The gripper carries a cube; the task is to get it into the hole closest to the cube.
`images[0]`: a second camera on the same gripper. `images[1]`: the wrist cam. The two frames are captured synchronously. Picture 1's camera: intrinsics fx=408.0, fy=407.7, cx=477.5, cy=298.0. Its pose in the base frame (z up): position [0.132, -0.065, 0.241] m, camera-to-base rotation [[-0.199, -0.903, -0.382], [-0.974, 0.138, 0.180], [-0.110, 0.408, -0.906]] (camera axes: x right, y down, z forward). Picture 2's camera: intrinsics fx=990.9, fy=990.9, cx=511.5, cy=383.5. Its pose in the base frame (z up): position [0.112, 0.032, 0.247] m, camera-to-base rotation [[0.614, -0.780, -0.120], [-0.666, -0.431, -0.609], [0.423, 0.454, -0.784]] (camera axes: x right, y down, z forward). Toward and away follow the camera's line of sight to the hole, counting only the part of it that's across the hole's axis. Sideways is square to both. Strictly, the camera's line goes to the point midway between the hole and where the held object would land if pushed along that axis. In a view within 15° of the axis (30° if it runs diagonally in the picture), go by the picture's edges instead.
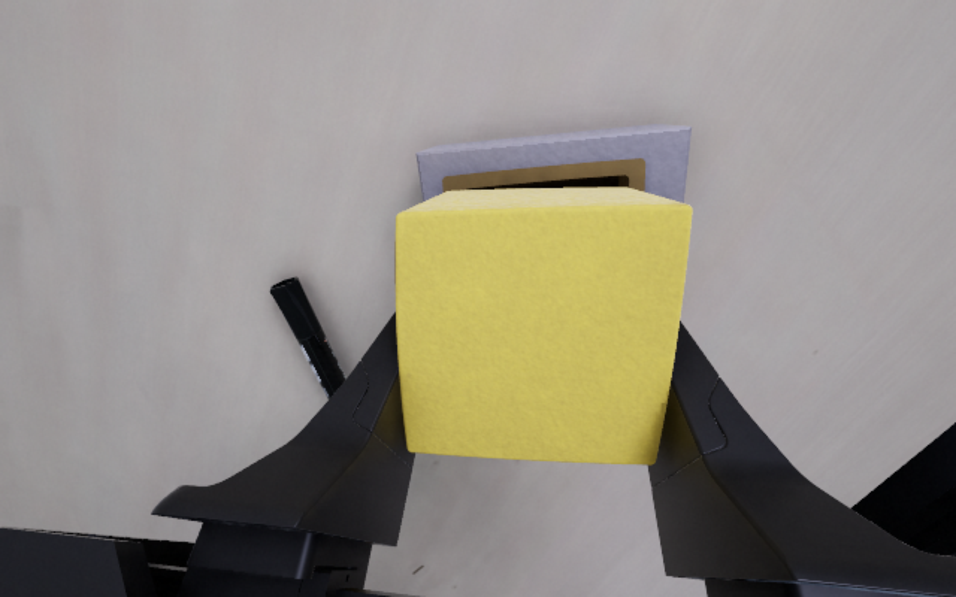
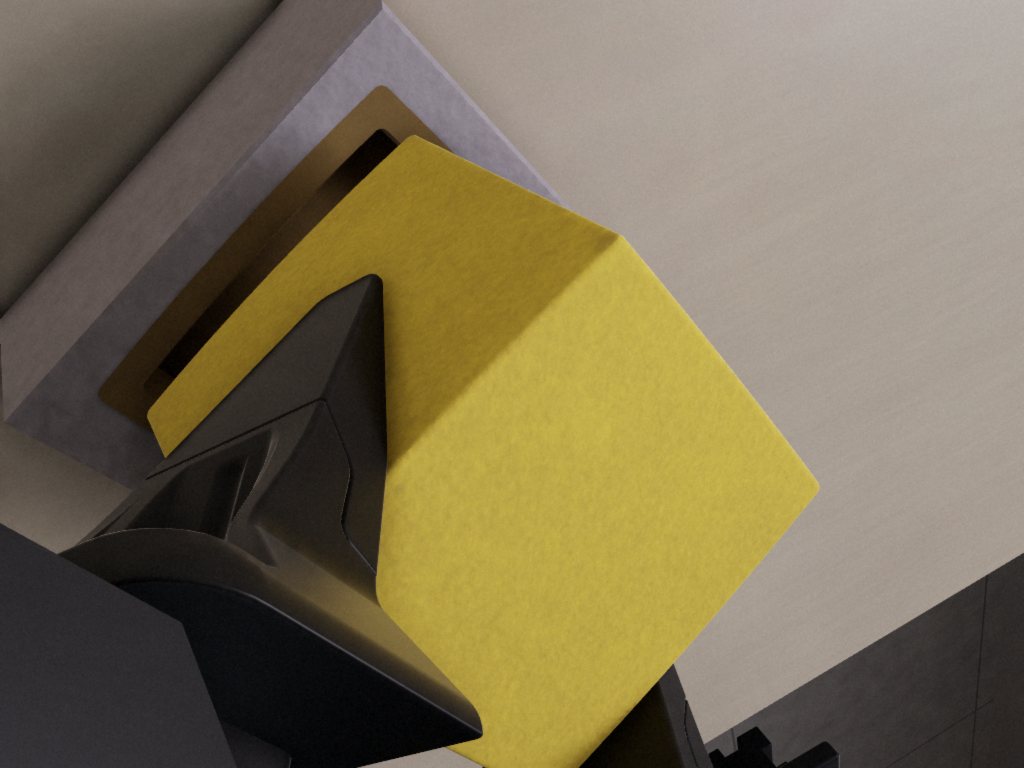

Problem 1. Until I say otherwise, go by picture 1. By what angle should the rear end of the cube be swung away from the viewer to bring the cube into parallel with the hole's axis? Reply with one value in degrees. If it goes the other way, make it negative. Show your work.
If it were straight, the cube would be seen about 21° from end-on
It's seen about 16° from end-on
Its rear end leans 21 - 16 = 5° toward the viewer, so its leading end points away from the viewer
Final answer: 5

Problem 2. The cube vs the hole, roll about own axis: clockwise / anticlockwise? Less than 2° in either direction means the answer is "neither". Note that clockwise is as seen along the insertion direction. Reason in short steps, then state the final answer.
Across its leading end, its midline runs from (446, 276) to (623, 277)
Matched to the hole, that would run from (446, 280) to (623, 272)
So it's rolled about 3° clockwise
Final answer: Clockwise

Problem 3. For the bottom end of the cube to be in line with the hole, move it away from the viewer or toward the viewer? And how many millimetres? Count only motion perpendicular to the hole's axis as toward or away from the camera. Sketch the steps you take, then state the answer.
Picture 1: leading end at (532, 276), hole at (542, 263)
Picture 2: leading end at (400, 379), hole at (381, 353)
Let g be the gap along the axis, d the offset away from picture 1's camera, and s the offset to the right in picture 1
s ≈ -3.9 mm
In picture 1 it looks 4.5 mm out along the axis: 0.33 g + 0.94 d + 0.03 s = 4.5
In picture 2 it looks 5.5 mm out along the axis: 0.53 g + 0.21 d + 0.82 s = 5.5
Solving: g = 16.8 mm, d = -1.0 mm
Final answer: 1.0 mm away

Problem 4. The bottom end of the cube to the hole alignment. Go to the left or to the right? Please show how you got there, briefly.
Leading end at (532, 276), hole at (542, 263)
Gap along the axis ≈ 16.7 mm
Pushed straight in, it lands at (532, 261)
Its miss has a component of 10.2 px to the left
Scale that way ≈ 2.58 px/mm
Offset = 10.2 / 2.58 = 4.0 mm
Final answer: Right
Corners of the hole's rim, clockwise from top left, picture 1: (453, 188), (630, 174), (622, 330), (470, 334)
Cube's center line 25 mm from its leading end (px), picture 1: (532, 300)
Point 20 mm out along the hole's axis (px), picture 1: (544, 281)
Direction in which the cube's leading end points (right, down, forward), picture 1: [0.13, -0.33, 0.94]
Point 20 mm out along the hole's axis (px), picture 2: (418, 403)
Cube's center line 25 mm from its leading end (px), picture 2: (463, 441)
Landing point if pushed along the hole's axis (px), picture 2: (370, 339)

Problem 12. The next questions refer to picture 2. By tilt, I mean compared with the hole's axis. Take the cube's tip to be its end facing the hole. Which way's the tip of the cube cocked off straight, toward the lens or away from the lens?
Away
